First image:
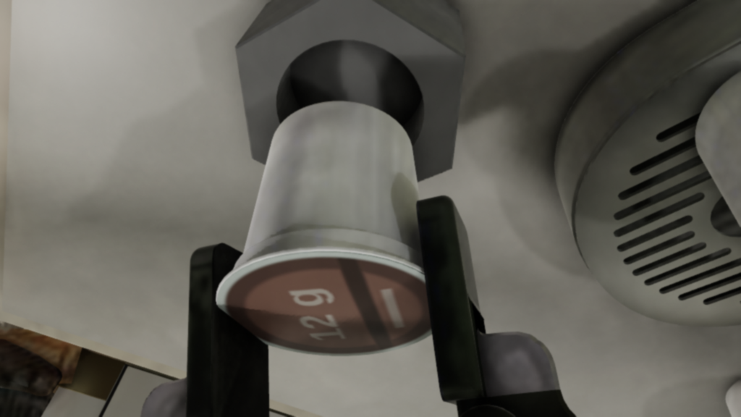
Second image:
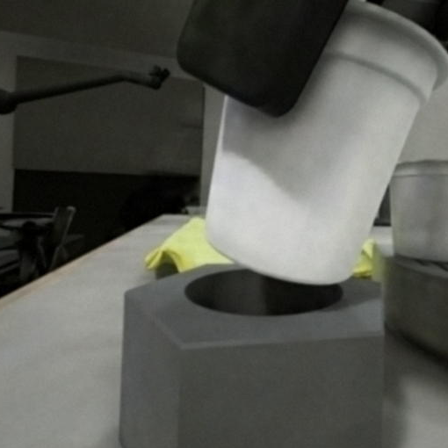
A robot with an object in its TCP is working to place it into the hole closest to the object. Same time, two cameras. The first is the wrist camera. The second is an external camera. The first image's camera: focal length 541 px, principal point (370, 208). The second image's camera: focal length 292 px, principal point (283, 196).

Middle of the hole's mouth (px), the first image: (349, 112)
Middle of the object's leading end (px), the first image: (342, 151)
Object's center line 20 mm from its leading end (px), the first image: (339, 213)
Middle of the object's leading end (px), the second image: (278, 249)
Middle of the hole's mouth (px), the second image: (265, 286)
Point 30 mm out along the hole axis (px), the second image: (268, 169)
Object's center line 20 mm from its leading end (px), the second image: (300, 169)
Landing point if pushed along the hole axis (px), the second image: (277, 292)
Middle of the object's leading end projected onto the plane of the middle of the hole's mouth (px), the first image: (346, 131)

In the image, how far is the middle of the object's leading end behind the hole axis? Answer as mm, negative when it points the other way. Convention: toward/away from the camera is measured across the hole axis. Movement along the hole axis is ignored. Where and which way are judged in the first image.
6

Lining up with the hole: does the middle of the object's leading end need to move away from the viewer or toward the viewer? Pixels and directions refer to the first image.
Toward

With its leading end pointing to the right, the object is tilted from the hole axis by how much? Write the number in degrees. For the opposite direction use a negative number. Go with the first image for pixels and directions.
-7

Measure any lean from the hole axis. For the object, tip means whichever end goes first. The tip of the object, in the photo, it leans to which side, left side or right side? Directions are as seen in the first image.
left

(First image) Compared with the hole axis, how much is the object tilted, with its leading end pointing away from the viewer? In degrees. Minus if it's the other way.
-14

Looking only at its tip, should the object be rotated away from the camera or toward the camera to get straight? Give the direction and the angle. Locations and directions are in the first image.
Away from the camera, 14°

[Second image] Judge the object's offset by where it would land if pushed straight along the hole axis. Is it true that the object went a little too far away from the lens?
No

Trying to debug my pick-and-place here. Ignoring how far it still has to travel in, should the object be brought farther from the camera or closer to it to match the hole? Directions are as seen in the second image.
Farther
